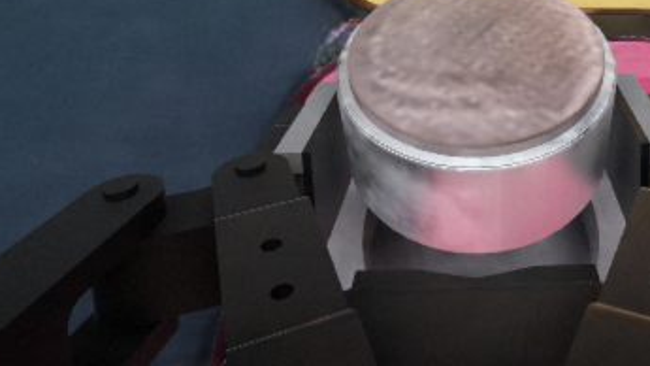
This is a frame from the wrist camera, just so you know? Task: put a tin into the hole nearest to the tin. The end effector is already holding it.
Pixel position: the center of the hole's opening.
[480, 227]

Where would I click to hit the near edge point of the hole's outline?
[480, 363]

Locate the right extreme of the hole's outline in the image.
[598, 227]

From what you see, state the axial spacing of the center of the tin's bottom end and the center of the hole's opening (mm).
39.1

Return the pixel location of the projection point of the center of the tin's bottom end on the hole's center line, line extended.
[481, 159]

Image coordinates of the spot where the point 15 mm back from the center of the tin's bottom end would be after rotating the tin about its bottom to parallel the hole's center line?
[477, 103]

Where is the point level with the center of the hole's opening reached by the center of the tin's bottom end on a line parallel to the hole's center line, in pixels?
[477, 209]

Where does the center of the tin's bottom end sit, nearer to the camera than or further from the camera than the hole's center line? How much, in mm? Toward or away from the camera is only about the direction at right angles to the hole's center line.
5.0 mm further

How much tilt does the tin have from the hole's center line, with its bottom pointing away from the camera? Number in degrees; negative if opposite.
-13

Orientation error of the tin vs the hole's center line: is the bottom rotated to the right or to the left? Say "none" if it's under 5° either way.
none
